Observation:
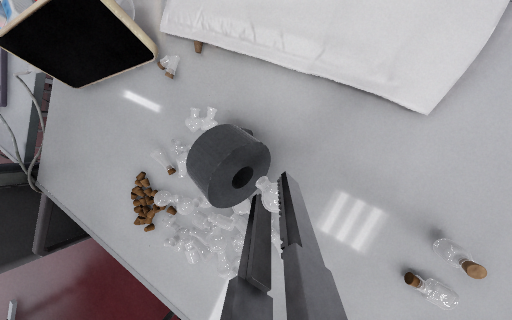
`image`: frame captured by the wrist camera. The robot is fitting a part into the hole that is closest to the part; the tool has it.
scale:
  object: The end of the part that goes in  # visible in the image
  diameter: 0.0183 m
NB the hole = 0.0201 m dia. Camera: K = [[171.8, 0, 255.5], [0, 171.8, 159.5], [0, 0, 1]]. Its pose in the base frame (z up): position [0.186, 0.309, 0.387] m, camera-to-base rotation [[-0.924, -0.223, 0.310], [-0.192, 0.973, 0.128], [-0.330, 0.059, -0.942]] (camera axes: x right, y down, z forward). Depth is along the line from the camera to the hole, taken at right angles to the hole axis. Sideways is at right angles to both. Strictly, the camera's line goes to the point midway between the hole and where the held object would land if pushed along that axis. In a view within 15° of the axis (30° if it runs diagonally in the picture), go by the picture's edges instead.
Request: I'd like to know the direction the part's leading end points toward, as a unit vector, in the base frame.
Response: [0.83, -0.37, -0.41]

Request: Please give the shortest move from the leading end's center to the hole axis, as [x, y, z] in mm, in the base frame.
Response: [2.2, 7.0, -0.2]

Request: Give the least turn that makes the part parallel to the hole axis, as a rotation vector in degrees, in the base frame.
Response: [0, -4, 5]

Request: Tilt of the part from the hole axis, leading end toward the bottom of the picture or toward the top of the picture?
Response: up

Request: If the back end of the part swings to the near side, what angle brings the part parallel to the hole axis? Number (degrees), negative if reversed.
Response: -2

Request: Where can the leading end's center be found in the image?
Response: (261, 181)

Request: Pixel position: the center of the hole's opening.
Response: (243, 177)

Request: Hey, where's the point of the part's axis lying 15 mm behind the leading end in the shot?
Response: (274, 196)

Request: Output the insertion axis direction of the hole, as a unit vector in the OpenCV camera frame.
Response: [-0.65, -0.51, 0.56]

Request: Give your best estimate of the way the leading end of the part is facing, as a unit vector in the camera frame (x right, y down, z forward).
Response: [-0.57, -0.57, 0.59]

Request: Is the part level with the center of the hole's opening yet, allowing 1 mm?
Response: no

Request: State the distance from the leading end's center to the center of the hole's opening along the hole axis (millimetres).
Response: 15.0 mm

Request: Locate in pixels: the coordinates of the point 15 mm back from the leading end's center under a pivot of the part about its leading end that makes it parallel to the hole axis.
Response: (276, 194)

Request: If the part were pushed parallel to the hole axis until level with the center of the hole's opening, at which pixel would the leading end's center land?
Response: (247, 169)
